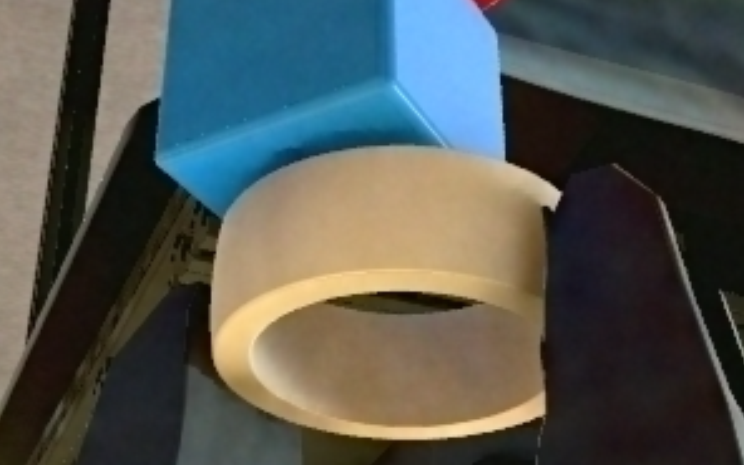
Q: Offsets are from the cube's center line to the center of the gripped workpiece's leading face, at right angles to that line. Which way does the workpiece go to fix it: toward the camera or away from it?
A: Toward the camera, 5.9 mm.

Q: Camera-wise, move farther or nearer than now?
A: Nearer

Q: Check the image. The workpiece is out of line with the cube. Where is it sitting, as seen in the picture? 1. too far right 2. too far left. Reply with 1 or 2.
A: 1

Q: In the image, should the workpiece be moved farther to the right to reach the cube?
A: No

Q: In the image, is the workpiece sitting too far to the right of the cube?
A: Yes
